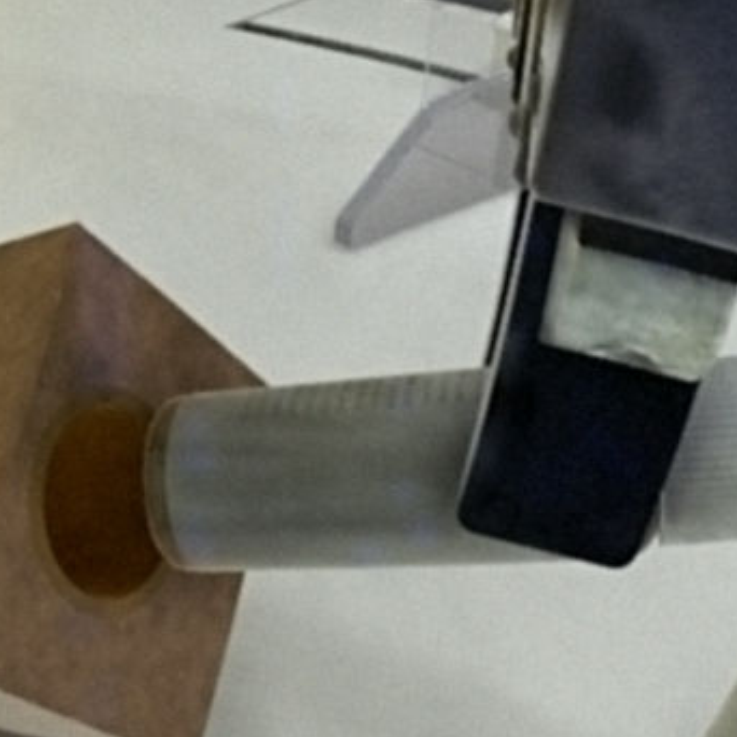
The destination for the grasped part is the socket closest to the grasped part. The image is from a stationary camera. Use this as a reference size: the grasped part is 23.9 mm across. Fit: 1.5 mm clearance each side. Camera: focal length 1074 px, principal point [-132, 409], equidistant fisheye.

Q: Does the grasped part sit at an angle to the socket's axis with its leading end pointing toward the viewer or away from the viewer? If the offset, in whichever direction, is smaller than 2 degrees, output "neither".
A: Toward

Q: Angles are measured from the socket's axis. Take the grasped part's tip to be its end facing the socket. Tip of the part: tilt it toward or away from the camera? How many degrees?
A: Away, 16°

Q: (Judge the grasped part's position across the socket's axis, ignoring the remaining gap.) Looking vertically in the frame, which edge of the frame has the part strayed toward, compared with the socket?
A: The top edge

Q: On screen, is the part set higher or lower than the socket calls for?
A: higher

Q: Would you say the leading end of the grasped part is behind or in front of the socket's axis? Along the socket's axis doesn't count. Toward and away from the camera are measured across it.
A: Behind

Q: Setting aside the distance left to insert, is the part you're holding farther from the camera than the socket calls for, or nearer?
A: Farther
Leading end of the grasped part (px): [174, 483]
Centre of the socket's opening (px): [112, 502]
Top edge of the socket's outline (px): [109, 403]
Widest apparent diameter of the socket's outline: 197 px
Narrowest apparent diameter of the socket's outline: 130 px
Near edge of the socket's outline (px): [42, 504]
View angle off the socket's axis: 48 degrees
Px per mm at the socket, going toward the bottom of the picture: 7.4
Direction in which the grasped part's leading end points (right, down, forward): [-0.77, 0.08, 0.63]
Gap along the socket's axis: 6.2 mm
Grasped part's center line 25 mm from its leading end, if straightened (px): [332, 476]
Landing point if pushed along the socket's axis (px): [140, 484]
